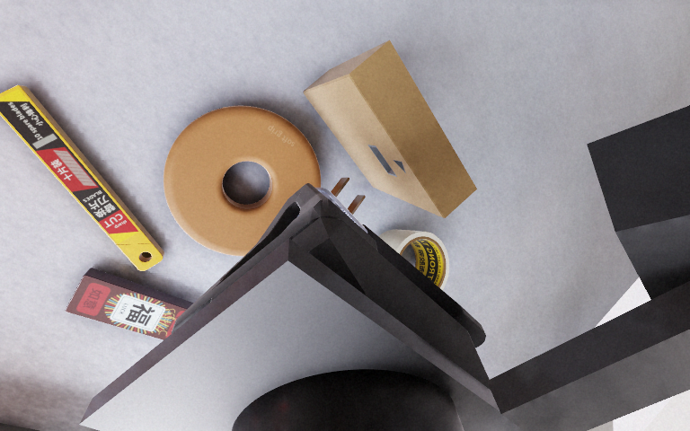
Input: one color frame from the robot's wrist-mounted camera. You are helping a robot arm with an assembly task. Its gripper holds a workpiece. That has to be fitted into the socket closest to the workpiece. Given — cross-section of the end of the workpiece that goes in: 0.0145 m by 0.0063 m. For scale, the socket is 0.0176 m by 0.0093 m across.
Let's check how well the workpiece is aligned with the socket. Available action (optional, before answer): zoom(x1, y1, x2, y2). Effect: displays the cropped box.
zoom(290, 120, 390, 220)
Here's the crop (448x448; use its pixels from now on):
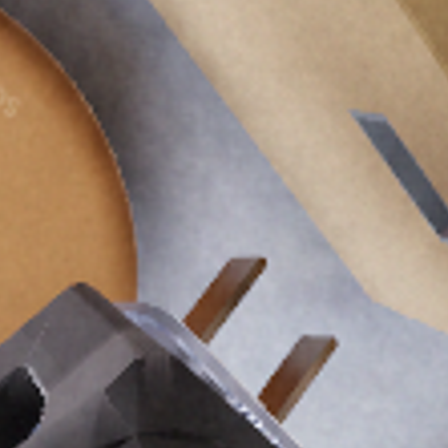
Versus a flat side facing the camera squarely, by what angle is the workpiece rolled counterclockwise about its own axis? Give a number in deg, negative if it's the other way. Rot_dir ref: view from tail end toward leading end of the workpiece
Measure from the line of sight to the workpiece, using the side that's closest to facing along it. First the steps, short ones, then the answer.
Across its leading end, its midline runs from (246, 254) to (325, 342)
Square to the camera, that would run from (233, 260) to (339, 338)
So it's rolled about 28° clockwise
Final answer: -28
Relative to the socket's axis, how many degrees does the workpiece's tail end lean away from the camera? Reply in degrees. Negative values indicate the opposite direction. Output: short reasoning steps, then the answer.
If it were straight, the workpiece would be seen about 81° from end-on
It's seen about 67° from end-on
Its tail end leans 81 - 67 = 14° closer to the camera, so its leading end points farther from the camera
Final answer: -14
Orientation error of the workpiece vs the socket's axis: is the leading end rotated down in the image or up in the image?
Up
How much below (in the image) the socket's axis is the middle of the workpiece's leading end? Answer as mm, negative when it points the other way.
0.5
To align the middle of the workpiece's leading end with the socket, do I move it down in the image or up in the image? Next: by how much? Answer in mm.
0.5 mm up
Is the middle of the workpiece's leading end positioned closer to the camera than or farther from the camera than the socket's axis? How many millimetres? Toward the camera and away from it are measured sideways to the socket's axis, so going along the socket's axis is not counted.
0.4 mm closer
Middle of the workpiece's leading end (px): (286, 299)
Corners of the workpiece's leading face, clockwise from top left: (230, 255), (262, 253), (342, 343), (308, 342)
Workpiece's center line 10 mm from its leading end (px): (236, 367)
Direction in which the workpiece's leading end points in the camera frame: [0.56, -0.77, 0.32]
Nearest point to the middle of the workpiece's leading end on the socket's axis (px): (283, 296)
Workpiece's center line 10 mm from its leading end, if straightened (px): (218, 358)
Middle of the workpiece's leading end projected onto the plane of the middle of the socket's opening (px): (417, 184)
